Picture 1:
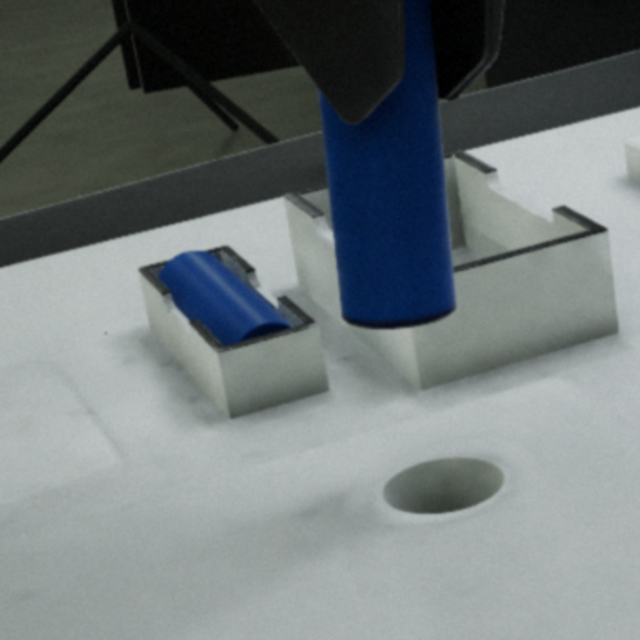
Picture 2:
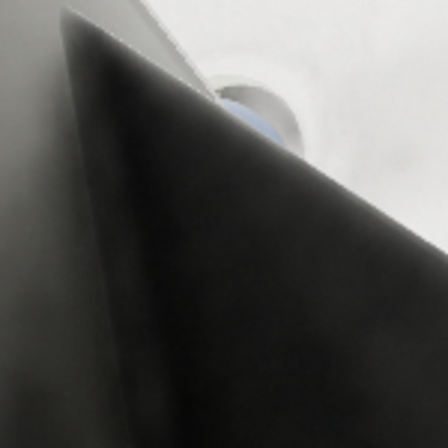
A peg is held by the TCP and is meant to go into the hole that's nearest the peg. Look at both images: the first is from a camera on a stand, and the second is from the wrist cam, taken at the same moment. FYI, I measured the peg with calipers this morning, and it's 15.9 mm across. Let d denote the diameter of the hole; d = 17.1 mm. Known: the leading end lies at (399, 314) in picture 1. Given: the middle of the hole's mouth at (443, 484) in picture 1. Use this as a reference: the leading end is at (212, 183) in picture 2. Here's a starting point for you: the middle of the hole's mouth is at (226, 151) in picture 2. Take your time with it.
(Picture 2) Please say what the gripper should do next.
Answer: Tilt the peg's rear end 4° right and 6° up in the image, pivoting on its leading end. Shift the peg 1.8 mm left and 3.9 mm up in the image. Then push it straight in.
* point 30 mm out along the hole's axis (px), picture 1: (413, 287)
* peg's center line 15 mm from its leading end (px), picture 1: (389, 208)
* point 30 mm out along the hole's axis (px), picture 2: (185, 139)
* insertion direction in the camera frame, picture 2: [0.16, 0.18, 0.97]
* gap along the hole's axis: 25.1 mm
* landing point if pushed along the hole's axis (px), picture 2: (242, 186)
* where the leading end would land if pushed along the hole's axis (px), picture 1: (424, 476)
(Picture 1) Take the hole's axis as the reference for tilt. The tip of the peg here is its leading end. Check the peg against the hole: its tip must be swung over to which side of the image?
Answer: Right
